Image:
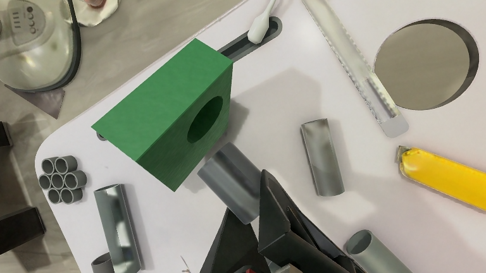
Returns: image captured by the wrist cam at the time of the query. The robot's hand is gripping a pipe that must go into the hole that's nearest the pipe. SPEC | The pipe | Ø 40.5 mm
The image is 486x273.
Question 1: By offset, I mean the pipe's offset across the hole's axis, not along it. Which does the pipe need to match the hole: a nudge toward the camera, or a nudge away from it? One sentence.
It needs a nudge toward the camera.
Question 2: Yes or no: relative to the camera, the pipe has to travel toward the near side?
Yes
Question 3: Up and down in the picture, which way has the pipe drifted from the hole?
Down
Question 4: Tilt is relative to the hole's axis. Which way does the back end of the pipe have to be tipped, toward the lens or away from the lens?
Toward the lens
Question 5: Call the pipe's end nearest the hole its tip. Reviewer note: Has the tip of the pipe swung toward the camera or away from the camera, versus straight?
The tip has swung 5° toward the camera.
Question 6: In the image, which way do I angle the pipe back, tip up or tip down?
Tip down
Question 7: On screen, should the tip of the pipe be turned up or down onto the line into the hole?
down
